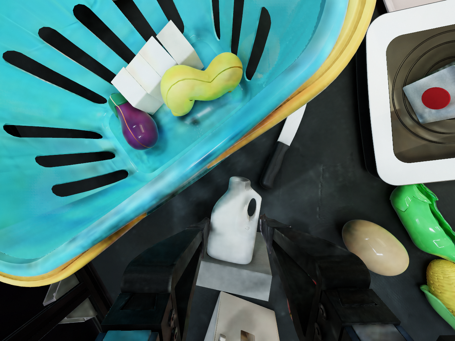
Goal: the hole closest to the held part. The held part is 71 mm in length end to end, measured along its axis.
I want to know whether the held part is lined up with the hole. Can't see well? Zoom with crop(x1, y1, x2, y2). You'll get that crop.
crop(160, 110, 330, 280)
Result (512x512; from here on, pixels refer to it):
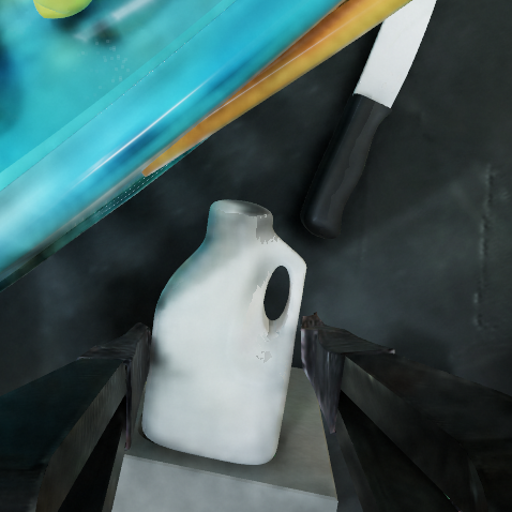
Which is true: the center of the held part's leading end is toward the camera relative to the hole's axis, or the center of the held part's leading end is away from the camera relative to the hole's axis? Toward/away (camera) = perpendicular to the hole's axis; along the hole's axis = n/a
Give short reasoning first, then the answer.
Leading end at x=210, y=427, hole at x=208, y=424
Gap along the axis ≈ 1.2 mm
Pushed straight in, it lands at x=209, y=431
Its miss has a component of 6.7 px toward the camera
Scale that way ≈ 1.84 px/mm
Offset = 6.7 / 1.84 = 3.6 mm
Answer: toward
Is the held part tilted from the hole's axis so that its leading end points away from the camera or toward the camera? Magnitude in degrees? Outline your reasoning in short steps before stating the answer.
Leading end at x=210, y=427
50 mm back along its center line: x=232, y=276
If it were straight, that would be at x=230, y=271
The difference has a component of 3.9 px toward the camera
At about 0.9 px/mm, that's 3.9 / 0.9 = 4.3 mm
Its tail end leans asin(4.3 / 50) = 5° that way, so its leading end points away from the camera
Answer: away, 5°
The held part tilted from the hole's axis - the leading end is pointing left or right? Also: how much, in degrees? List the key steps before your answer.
Leading end at x=210, y=427
50 mm back along its center line: x=232, y=276
If it were straight, that would be at x=230, y=271
The difference has a component of 2.4 px right
At about 3.36 px/mm, that's 2.4 / 3.36 = 0.7 mm
Its tail end leans asin(0.7 / 50) = 1° that way, so its leading end points left
Answer: left, 1°
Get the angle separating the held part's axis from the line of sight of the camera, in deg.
54°
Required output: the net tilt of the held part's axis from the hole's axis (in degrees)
5°
